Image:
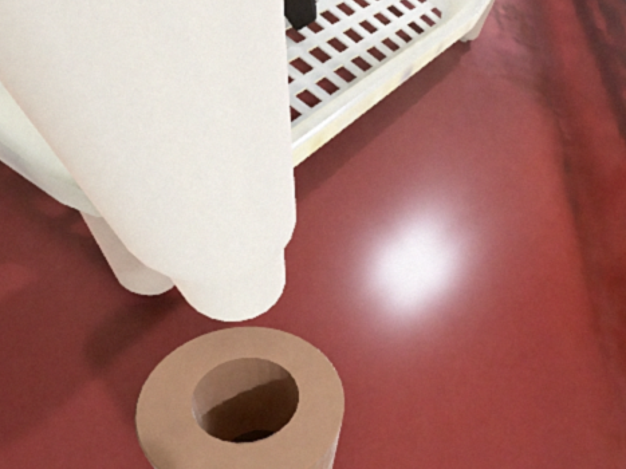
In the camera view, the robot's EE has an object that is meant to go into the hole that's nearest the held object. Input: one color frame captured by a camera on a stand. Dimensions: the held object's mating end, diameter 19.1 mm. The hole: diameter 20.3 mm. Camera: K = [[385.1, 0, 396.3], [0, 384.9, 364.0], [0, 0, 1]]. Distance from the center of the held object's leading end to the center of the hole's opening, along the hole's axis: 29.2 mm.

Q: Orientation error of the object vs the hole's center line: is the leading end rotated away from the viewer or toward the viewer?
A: Away
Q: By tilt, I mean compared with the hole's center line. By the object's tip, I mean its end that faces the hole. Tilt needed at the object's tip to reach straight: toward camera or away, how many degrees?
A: Toward, 17.9°
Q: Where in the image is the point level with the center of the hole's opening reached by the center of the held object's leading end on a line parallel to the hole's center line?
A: (249, 386)
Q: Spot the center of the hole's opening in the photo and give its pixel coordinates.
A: (247, 396)
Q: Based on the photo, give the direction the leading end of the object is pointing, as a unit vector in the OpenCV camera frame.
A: [-0.20, 0.32, 0.93]
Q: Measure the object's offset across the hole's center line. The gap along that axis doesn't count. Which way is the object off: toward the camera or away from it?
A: Away from the camera, 2 mm.
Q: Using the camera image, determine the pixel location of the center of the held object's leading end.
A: (233, 276)
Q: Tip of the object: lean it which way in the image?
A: Left
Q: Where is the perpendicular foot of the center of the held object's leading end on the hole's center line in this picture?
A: (230, 287)
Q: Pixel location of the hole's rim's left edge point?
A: (190, 405)
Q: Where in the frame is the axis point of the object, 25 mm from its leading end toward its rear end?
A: (179, 126)
